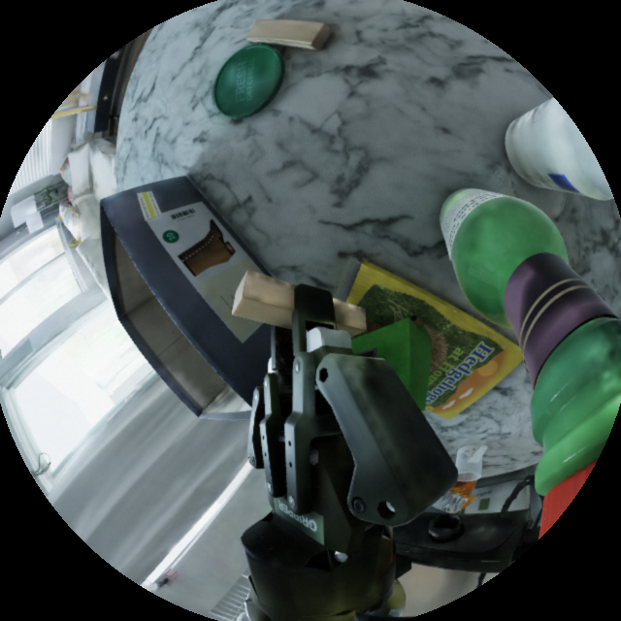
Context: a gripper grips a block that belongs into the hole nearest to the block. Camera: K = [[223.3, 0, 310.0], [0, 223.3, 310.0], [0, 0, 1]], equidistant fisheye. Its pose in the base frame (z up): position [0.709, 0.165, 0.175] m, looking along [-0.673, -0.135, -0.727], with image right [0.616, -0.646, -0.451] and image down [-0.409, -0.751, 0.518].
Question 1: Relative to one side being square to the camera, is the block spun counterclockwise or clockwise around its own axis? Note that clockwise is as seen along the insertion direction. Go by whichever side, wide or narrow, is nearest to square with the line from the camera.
Counterclockwise
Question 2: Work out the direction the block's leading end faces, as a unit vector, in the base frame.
[0.14, -0.79, -0.59]
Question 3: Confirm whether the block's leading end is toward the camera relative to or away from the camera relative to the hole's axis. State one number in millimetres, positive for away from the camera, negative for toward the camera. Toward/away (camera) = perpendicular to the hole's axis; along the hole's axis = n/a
-11.4
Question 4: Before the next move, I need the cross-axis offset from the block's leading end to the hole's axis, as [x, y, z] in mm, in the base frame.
[-22.2, -0.6, 6.2]
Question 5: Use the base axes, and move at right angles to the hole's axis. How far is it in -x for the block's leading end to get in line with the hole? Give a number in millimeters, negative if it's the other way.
+22.2
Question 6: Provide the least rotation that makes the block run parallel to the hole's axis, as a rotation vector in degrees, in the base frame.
[-19, 5, -11]
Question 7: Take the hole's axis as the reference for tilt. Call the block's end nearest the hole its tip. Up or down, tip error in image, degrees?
Up 21°
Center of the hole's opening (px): (357, 365)
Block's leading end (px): (353, 325)
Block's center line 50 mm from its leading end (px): (281, 307)
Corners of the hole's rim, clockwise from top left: (345, 359), (374, 349), (372, 372), (341, 379)
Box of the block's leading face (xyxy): [341, 308, 367, 341]
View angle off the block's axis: 52°
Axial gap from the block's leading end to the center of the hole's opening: 34.6 mm
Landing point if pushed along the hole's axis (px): (382, 350)
